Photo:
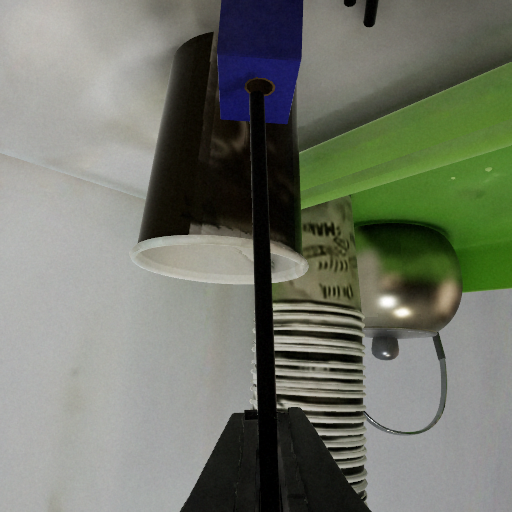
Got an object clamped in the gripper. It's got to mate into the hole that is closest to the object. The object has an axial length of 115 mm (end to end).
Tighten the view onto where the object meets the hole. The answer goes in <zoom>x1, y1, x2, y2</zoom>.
<zoom>170, 20, 360, 210</zoom>
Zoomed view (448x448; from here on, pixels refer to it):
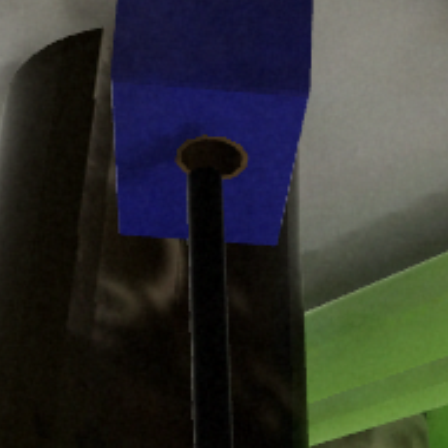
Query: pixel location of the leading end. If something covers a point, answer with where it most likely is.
(204, 178)
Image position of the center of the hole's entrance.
(211, 158)
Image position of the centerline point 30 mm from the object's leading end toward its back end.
(212, 407)
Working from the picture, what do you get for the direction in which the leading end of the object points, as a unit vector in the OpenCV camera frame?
[-0.03, -0.94, 0.33]
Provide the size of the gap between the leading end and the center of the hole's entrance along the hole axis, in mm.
7 mm
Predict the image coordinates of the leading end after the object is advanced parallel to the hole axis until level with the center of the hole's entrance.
(207, 128)
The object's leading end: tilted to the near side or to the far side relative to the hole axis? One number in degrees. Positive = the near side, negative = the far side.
-5
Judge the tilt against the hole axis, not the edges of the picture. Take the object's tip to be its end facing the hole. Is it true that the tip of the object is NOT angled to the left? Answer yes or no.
no
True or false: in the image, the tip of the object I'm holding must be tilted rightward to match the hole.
True
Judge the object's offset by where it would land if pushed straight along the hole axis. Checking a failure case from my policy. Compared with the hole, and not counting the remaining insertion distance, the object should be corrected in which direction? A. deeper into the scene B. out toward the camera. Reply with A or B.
A
